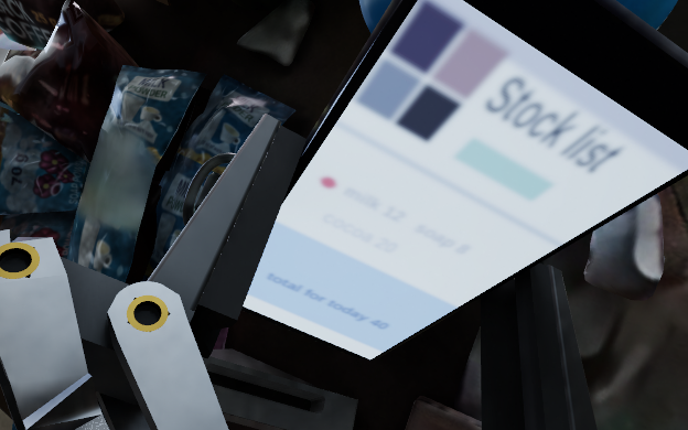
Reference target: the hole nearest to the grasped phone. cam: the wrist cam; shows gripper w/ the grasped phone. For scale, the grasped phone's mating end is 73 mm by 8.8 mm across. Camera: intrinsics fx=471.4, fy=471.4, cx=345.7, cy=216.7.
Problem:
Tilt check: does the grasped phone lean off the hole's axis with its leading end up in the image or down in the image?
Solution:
down
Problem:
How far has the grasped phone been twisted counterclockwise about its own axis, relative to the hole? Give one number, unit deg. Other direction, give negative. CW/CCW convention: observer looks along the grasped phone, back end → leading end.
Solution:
-3
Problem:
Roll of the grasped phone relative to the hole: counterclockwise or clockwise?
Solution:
clockwise
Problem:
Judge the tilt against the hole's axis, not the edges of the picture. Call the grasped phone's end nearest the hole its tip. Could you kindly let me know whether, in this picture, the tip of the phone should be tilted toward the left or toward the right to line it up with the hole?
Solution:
The tip should be tilted toward the right.
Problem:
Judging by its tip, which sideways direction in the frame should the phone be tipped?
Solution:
Right
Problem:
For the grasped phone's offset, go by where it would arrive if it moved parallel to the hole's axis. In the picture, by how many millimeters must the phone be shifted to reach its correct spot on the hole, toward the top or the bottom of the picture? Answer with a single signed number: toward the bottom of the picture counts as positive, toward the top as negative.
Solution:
+15 mm
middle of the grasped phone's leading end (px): [296, 324]
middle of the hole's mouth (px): [265, 388]
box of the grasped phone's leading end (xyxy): [218, 285, 365, 362]
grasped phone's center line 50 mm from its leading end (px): [351, 273]
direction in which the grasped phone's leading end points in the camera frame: [-0.45, 0.52, 0.73]
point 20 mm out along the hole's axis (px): [273, 385]
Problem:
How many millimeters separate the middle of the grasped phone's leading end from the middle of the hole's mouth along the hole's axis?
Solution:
Unclear when looking along the axis: probably 81 to 112 mm. A side view would settle it.
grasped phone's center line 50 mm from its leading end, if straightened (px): [335, 291]
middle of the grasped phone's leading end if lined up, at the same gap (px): [316, 362]
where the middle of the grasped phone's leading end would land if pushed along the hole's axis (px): [252, 362]
